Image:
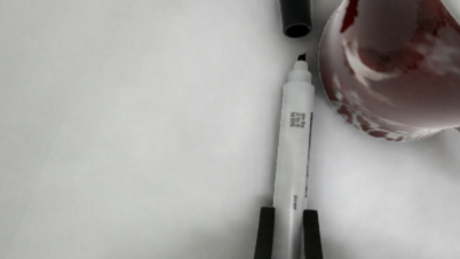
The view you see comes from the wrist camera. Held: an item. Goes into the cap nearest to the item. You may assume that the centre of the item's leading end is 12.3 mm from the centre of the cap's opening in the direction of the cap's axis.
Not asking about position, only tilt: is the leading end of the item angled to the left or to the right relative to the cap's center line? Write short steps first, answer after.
Leading end at [302, 53]
50 mm back along its center line: [295, 142]
If it were straight, that would be at [309, 143]
The difference has a component of 13.7 px to the left
At about 1.87 px/mm, that's 13.7 / 1.87 = 7.3 mm
Its back end leans asin(7.3 / 50) = 8° that way, so its leading end points to the right
So: right
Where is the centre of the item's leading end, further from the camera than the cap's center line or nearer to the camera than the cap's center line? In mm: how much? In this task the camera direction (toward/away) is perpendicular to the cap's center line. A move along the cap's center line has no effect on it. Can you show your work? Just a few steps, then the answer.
Leading end at [302, 53], cap at [297, 31]
Gap along the axis ≈ 12.3 mm
Pushed straight in, it lands at [301, 32]
Its miss has a component of 1.6 px further from the camera
Scale that way ≈ 0.95 px/mm
Offset = 1.6 / 0.95 = 1.7 mm
So: 1.7 mm further
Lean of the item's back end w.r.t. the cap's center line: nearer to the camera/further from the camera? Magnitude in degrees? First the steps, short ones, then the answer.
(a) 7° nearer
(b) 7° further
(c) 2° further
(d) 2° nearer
If it were straight, the item would be seen about 67° from end-on
It's seen about 60° from end-on
Its back end leans 67 - 60 = 7° nearer to the camera, so its leading end points further from the camera
So: a
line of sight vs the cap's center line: 62°
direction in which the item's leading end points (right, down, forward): [0.08, -0.99, 0.13]
